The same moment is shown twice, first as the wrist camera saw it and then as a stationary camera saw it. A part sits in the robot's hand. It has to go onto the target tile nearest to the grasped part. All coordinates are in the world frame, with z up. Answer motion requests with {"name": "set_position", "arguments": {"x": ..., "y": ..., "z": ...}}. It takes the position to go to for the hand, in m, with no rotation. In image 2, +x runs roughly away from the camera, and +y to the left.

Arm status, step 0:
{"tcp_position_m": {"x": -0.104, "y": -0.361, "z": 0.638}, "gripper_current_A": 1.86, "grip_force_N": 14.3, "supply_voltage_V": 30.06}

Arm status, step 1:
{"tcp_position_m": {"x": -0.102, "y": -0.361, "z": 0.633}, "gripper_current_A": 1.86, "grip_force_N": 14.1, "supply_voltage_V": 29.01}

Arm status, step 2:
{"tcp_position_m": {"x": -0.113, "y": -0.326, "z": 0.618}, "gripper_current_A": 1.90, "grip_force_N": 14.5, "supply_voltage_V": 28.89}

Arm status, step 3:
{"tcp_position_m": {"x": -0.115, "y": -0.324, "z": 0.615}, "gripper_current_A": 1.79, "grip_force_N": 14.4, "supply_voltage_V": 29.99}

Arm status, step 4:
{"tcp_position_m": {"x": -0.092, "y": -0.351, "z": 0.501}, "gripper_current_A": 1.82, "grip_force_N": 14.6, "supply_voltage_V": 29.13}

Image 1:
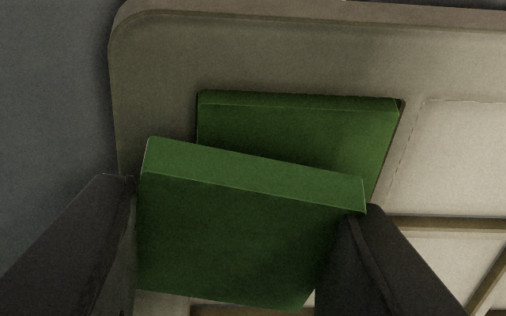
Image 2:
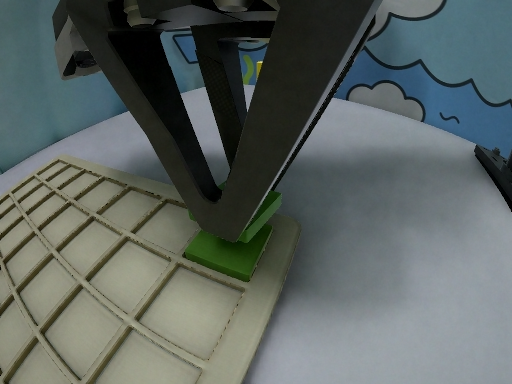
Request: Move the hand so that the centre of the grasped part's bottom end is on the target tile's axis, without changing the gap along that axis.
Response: {"name": "set_position", "arguments": {"x": -0.099, "y": -0.349, "z": 0.501}}
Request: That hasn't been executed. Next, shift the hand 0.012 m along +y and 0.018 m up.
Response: {"name": "set_position", "arguments": {"x": -0.092, "y": -0.339, "z": 0.519}}
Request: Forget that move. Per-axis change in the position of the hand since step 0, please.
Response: {"x": 0.012, "y": 0.010, "z": -0.137}
